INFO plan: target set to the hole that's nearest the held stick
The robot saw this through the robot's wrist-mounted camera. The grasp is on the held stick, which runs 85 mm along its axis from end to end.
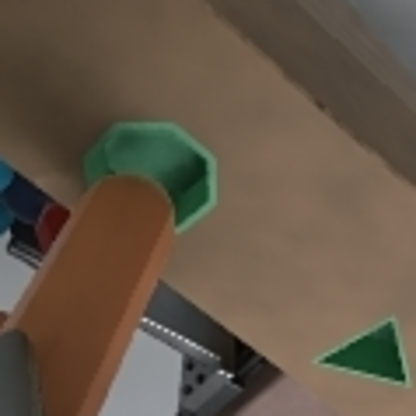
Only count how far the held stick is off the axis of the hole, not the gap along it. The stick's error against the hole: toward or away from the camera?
Away

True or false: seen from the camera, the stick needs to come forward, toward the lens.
True

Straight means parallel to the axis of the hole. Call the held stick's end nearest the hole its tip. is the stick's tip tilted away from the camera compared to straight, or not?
no

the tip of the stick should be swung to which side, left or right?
left

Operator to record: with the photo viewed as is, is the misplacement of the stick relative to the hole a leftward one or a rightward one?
Leftward
